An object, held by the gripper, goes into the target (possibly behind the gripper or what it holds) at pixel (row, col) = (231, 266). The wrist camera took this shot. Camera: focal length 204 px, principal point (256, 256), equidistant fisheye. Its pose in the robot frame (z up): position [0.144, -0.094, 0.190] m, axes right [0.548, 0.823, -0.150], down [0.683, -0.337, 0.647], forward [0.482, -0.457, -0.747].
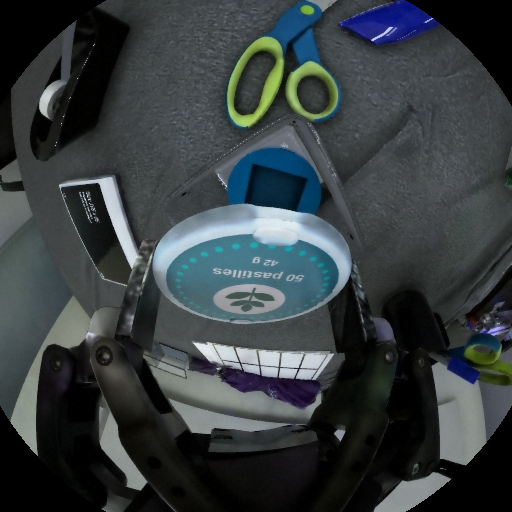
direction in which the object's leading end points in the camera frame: [-0.03, -0.80, 0.60]
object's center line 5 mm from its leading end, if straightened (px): (250, 291)
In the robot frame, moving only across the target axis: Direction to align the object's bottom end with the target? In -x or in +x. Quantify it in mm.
4.9 mm +x
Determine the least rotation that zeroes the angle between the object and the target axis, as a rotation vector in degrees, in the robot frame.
[2, -16, 0]
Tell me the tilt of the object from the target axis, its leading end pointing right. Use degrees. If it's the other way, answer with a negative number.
-12
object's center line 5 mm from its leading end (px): (252, 292)
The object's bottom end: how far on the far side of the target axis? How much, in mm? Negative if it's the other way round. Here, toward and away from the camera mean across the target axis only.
-5.2
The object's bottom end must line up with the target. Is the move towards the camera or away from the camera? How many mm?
5.2 mm away
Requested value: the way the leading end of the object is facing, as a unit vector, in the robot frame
[-0.27, -0.03, -0.96]
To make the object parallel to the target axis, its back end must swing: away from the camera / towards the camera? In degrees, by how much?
11 degrees towards
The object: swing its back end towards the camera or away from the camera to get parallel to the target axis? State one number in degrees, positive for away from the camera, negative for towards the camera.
-11
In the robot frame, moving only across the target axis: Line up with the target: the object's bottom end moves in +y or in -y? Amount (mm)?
2.3 mm -y
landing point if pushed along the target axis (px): (265, 223)
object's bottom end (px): (252, 281)
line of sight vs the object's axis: 60 degrees
